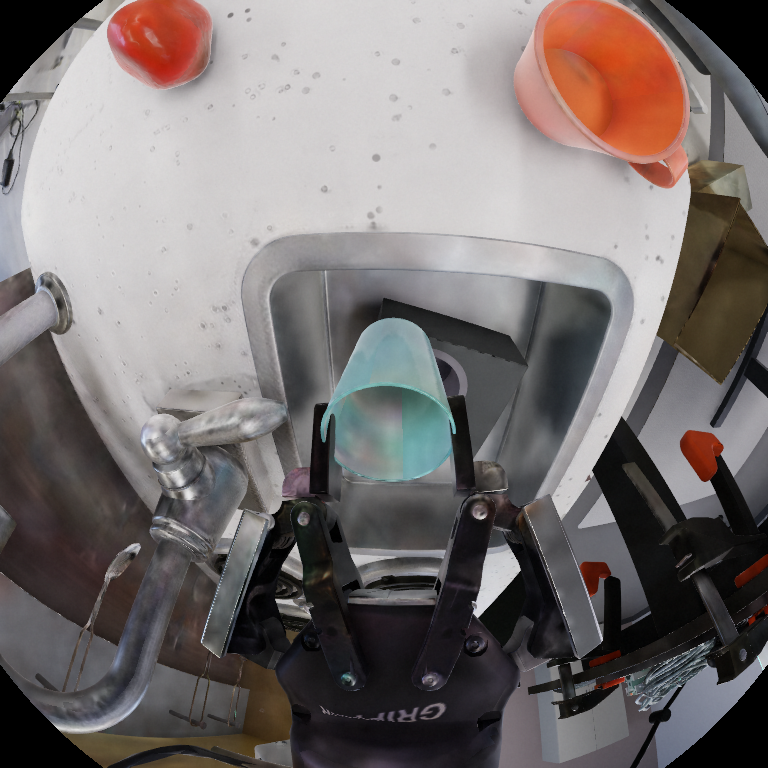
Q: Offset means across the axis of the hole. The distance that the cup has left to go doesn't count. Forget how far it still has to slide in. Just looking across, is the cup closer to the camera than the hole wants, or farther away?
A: closer
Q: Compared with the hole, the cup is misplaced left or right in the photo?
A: Left
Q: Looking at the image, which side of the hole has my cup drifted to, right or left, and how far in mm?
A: Left, 13.6 mm
